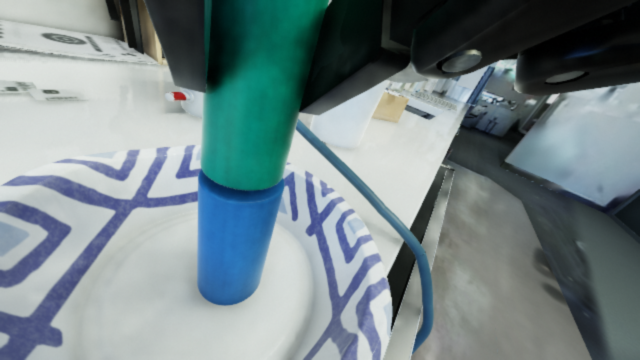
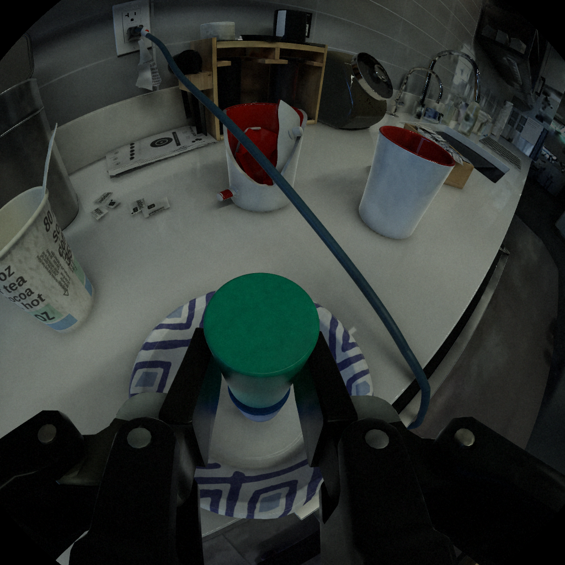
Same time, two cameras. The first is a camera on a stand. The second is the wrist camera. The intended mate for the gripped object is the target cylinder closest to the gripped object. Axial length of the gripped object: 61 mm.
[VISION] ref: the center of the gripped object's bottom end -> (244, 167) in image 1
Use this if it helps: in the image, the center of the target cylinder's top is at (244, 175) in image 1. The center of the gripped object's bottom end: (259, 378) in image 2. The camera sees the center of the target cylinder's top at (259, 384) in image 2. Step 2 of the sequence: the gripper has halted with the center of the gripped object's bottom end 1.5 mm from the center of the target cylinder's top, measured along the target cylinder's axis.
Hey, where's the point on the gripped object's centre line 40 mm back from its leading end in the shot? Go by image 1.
(263, 44)
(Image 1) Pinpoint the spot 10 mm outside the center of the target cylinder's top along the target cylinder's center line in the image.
(248, 150)
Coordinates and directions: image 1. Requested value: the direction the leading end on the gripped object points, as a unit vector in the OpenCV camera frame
[-0.30, 0.82, 0.50]
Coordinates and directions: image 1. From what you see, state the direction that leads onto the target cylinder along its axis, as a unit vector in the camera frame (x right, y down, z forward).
[-0.28, 0.82, 0.50]
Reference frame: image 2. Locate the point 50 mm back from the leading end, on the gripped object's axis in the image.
(260, 335)
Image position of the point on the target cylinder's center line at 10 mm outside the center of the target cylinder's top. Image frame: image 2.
(258, 379)
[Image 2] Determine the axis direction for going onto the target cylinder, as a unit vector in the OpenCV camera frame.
[-0.08, 0.58, 0.81]
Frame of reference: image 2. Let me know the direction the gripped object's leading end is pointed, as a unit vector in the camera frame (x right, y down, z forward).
[-0.10, 0.58, 0.81]
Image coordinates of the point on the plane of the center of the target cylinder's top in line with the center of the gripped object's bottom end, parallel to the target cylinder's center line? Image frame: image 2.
(259, 379)
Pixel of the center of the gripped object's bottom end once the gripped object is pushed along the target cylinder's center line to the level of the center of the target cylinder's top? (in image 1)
(243, 171)
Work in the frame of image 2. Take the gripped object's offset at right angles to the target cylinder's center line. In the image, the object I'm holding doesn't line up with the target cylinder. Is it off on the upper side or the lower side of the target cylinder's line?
upper
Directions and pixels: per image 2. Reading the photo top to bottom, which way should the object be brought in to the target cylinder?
Toward the bottom
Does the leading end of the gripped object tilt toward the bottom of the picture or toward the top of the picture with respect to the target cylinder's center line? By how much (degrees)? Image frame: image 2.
0°
